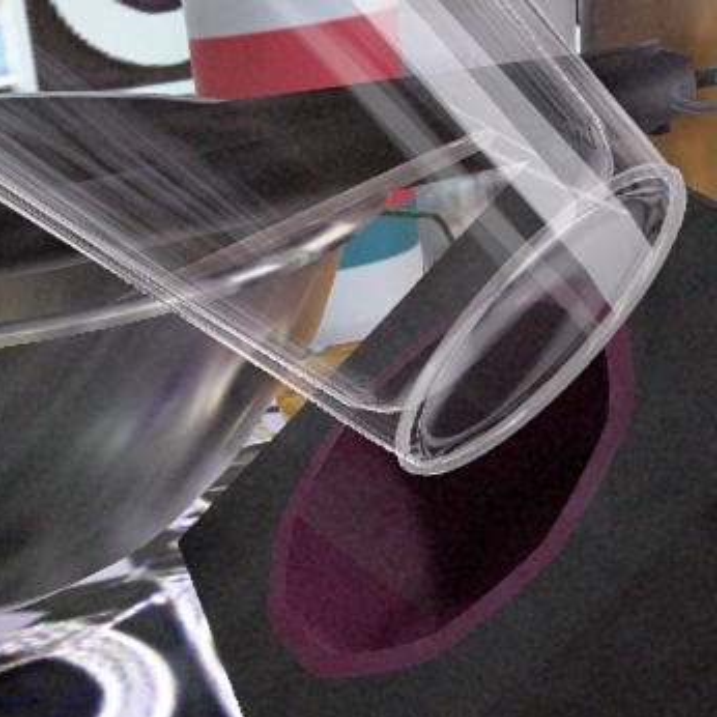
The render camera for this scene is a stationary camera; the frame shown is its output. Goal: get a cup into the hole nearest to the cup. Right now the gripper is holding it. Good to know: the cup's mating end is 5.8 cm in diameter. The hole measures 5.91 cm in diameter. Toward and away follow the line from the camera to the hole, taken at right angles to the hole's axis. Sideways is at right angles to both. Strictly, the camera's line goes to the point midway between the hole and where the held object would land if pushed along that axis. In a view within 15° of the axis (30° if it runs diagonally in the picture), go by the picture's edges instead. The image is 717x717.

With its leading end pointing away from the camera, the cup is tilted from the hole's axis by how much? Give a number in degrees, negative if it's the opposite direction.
-13
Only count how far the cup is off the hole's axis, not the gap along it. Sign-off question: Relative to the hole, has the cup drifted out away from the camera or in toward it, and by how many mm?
In toward the camera, 4.2 mm
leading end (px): (536, 324)
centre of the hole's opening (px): (434, 472)
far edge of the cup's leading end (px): (490, 295)
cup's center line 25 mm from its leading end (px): (398, 203)
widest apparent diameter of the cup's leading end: 403 px
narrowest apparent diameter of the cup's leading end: 121 px
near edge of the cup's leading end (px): (595, 360)
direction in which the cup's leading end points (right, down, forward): [0.77, 0.60, 0.22]
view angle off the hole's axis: 58 deg
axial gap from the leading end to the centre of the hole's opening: 6.5 mm
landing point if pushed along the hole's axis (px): (566, 352)
